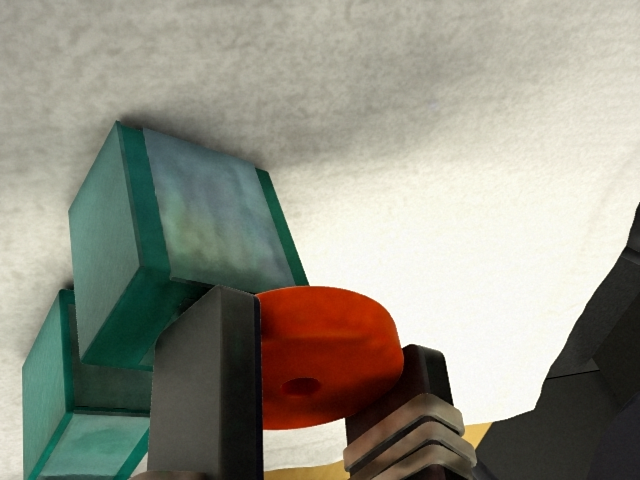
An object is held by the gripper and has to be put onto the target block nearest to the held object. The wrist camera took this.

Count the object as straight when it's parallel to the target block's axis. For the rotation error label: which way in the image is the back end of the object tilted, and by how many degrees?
Left, 8°

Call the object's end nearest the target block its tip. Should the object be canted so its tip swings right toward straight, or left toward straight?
Left

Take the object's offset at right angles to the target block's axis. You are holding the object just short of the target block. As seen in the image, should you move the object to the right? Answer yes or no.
No

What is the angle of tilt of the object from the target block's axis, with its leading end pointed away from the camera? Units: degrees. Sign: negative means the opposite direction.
-4

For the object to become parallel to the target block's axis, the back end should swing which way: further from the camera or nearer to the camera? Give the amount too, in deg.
4° nearer

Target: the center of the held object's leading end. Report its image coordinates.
(293, 340)

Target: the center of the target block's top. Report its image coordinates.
(203, 336)

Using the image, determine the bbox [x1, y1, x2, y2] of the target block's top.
[80, 270, 320, 387]

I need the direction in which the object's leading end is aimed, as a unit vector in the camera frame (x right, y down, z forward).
[-0.15, -0.78, 0.61]

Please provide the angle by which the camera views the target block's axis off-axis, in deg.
54

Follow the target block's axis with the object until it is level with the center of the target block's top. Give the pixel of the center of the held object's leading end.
(285, 316)
